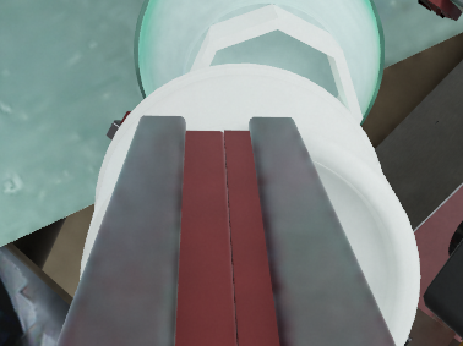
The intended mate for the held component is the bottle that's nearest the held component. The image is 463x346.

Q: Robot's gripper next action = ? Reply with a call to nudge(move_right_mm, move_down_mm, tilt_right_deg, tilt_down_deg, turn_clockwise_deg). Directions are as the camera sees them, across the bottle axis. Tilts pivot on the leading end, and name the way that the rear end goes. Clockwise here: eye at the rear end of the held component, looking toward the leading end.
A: nudge(5.0, -3.1, -1, 1, 0)

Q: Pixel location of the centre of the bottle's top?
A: (271, 112)

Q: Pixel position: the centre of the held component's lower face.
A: (240, 203)

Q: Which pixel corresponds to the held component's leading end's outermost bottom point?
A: (241, 331)

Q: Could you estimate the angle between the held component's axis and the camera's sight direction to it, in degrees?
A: 17°

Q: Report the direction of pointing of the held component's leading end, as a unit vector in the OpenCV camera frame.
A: [-0.06, -0.38, 0.92]

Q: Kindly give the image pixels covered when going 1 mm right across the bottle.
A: 7.1

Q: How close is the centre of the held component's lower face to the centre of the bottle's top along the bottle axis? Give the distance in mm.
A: Unclear when looking along the axis: about 21 to 36 mm. A look from the side would help.

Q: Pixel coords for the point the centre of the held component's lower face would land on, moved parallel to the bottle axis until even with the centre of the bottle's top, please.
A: (236, 134)
